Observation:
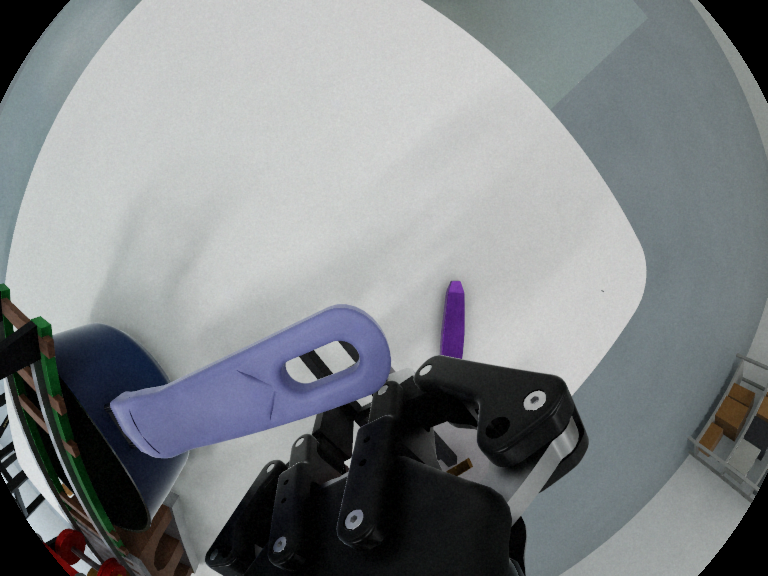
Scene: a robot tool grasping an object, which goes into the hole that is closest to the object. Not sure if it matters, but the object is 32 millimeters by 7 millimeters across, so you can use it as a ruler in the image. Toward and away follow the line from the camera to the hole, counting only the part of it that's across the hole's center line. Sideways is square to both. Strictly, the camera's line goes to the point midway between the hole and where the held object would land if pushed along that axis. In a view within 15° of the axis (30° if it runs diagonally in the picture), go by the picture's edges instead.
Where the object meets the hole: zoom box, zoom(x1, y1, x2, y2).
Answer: zoom(280, 310, 530, 560)
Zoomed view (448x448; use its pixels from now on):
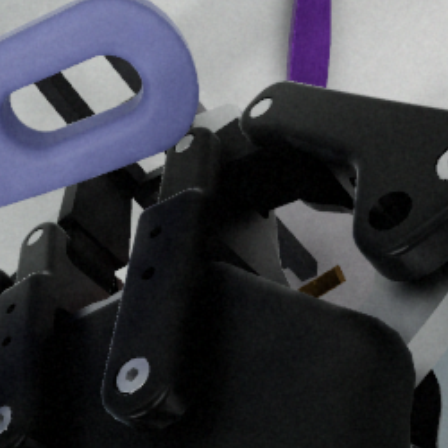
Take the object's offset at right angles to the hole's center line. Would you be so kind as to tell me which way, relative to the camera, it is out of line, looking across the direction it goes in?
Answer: Away from the camera
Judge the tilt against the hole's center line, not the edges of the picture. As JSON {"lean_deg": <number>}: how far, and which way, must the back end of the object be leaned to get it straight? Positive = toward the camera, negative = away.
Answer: {"lean_deg": 5}
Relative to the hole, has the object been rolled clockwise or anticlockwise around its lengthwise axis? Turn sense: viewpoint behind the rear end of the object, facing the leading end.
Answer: Clockwise
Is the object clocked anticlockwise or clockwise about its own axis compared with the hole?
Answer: Clockwise
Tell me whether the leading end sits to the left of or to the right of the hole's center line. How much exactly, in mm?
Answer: 0 mm
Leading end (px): (277, 284)
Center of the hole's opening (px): (296, 300)
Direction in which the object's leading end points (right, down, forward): [0.60, 0.79, 0.08]
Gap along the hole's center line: 6 mm
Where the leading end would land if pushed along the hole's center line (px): (285, 291)
